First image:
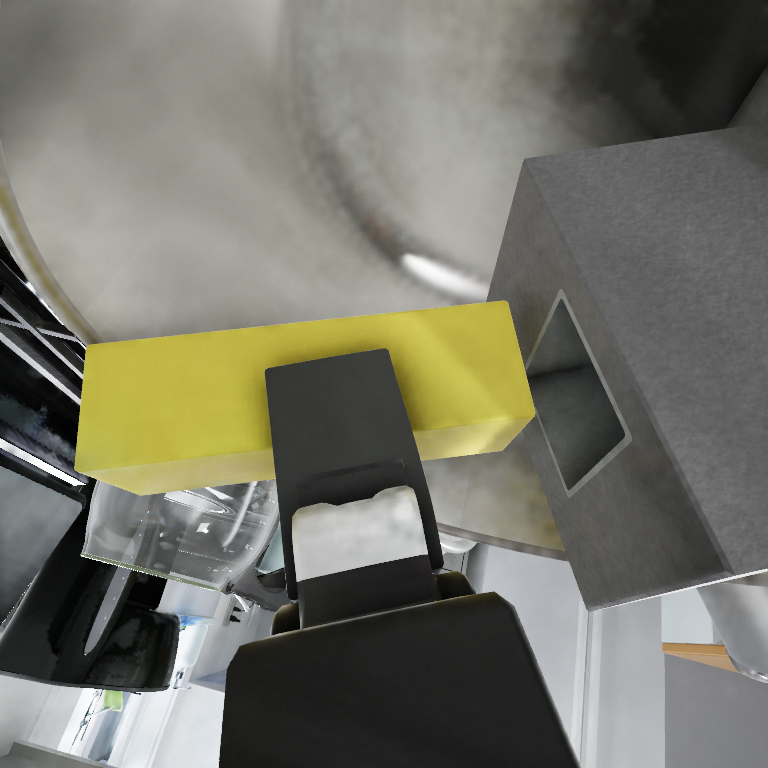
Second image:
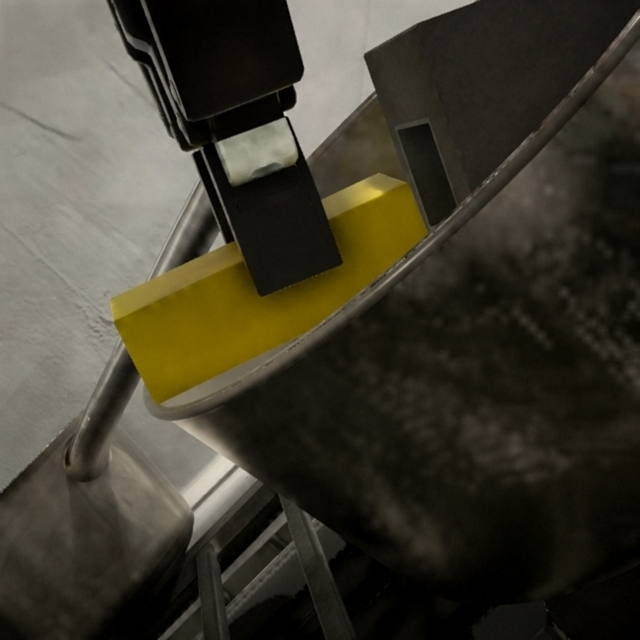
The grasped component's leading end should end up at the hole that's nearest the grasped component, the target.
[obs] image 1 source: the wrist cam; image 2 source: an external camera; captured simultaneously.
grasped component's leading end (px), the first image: (505, 380)
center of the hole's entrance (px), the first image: (565, 400)
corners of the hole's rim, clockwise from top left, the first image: (561, 296), (626, 435), (568, 491), (523, 376)
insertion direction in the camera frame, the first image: [0.98, -0.18, 0.08]
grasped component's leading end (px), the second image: (409, 218)
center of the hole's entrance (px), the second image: (429, 178)
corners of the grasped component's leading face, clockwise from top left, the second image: (379, 171), (408, 182), (442, 268), (410, 250)
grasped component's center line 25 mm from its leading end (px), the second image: (325, 258)
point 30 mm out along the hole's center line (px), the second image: (325, 218)
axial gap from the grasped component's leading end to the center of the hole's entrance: 9.3 mm
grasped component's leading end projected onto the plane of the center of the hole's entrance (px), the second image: (441, 206)
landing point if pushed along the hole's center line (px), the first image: (548, 372)
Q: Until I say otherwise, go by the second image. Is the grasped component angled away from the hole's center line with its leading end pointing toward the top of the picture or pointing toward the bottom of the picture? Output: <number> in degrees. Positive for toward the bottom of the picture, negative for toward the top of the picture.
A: -4
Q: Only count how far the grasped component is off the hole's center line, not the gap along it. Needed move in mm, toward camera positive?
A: -1.4 mm
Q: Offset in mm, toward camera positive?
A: 1.4 mm
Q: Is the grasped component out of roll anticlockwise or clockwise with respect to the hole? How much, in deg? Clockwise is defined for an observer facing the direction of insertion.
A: 7° clockwise
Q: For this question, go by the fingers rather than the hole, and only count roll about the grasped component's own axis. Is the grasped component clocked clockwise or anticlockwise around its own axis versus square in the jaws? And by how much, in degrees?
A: 7° clockwise
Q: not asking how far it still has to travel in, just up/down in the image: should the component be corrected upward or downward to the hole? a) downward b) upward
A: b
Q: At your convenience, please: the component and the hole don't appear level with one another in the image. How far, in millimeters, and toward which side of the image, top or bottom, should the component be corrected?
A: Toward the top, 8.1 mm
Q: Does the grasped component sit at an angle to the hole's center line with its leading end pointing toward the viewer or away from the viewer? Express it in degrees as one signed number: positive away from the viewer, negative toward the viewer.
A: -1
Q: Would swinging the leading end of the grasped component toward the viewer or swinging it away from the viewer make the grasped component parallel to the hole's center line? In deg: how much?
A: 1° away
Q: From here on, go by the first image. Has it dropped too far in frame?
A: No
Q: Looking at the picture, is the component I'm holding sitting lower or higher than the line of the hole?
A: higher
